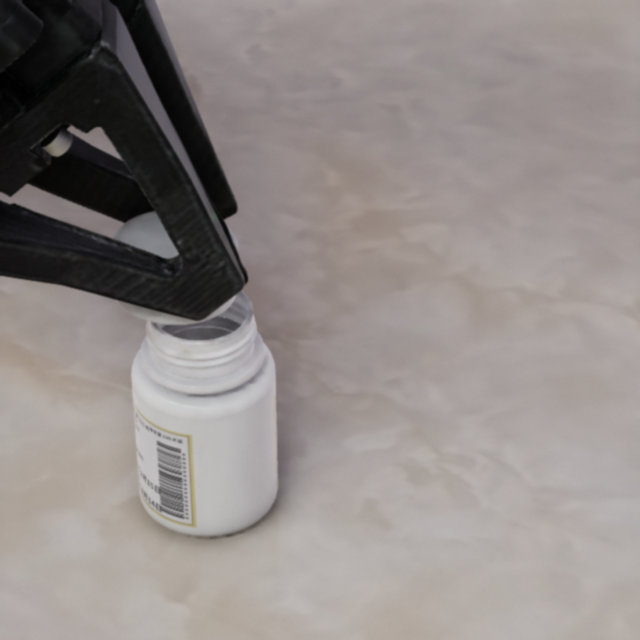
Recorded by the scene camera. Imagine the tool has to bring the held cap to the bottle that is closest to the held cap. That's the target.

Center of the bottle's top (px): [200, 310]
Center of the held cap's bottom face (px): [174, 288]
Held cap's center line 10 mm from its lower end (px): [175, 252]
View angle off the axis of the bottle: 52.1°
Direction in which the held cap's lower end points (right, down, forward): [-0.07, 0.81, 0.58]
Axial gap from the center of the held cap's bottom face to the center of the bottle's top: 7.6 mm
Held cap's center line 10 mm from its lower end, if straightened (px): [172, 253]
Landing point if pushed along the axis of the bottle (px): [175, 314]
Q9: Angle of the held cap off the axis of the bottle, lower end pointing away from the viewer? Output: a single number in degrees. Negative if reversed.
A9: -2.1
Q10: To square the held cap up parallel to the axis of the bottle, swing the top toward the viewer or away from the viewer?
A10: Toward
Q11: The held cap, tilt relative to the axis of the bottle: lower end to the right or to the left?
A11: Left
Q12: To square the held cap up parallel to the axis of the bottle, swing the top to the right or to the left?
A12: Left
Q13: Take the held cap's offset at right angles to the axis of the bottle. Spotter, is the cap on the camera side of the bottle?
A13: Yes
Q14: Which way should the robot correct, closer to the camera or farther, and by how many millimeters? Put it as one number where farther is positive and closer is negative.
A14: +1.2 mm
